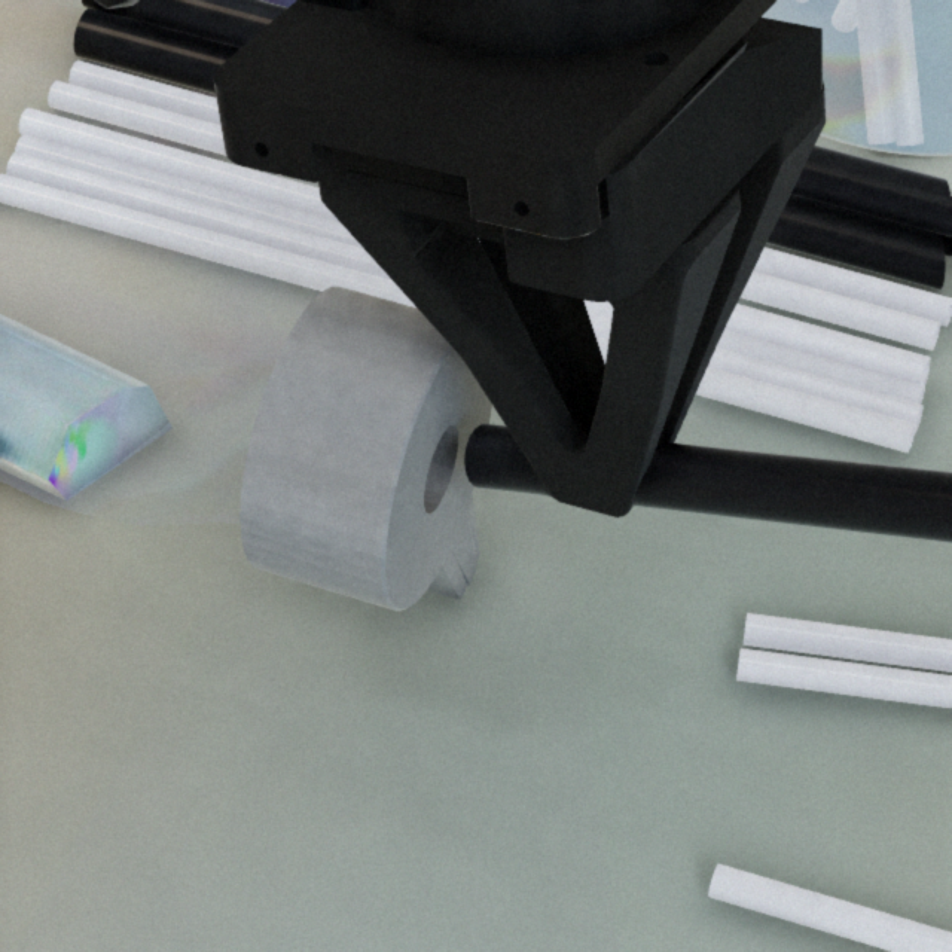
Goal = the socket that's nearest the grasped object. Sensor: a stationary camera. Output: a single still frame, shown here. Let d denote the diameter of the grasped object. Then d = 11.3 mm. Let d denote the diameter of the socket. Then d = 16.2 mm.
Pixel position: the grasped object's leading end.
(482, 456)

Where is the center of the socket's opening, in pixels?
(441, 469)

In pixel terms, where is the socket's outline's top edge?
(454, 424)

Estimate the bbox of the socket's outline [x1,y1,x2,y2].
[424, 424, 458, 513]

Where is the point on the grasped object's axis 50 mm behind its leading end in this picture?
(731, 483)

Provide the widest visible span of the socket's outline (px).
93 px

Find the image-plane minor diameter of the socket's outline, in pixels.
24 px

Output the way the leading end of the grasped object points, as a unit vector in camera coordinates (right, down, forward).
[-0.83, -0.09, 0.55]

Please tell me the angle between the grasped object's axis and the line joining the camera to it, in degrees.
57°

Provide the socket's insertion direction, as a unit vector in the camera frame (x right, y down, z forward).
[-0.93, -0.27, 0.25]

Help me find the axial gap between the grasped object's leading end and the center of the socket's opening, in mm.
6.9 mm

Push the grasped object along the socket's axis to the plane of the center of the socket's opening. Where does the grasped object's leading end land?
(446, 445)

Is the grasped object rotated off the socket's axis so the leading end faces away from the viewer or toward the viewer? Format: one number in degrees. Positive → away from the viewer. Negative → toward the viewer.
+19

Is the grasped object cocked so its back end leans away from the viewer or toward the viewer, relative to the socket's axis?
toward

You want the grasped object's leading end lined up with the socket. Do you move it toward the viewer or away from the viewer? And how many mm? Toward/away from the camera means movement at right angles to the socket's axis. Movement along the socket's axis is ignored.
away, 1.3 mm

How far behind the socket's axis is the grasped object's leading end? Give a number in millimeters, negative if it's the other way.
-1.3

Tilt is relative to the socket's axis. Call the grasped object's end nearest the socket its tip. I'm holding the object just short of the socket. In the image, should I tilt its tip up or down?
Up

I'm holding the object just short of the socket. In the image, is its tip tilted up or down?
Down

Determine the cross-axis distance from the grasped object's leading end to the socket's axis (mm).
4.4 mm
